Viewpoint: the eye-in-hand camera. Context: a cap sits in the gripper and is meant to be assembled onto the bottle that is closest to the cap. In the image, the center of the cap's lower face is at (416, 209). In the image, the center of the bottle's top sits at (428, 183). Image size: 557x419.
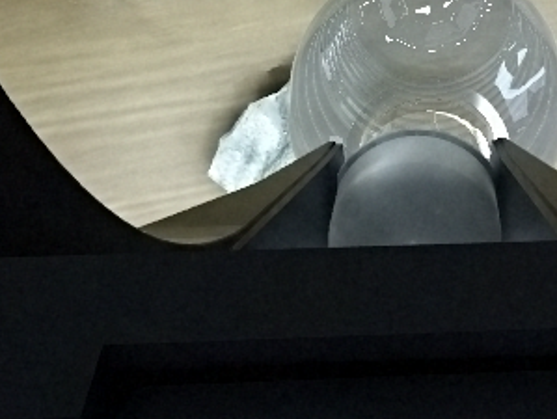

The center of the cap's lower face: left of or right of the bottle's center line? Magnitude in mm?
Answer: Left, 1.7 mm
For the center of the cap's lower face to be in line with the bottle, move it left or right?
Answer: Right
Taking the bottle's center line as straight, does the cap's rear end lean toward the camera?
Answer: No
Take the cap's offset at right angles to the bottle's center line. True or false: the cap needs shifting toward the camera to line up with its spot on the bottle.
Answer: True
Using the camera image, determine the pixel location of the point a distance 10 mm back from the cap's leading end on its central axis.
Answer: (415, 240)
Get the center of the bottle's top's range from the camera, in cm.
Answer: 14.9 cm
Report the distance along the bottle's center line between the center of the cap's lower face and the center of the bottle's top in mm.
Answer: 4.7 mm
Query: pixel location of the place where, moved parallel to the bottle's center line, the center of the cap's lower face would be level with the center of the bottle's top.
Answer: (417, 197)
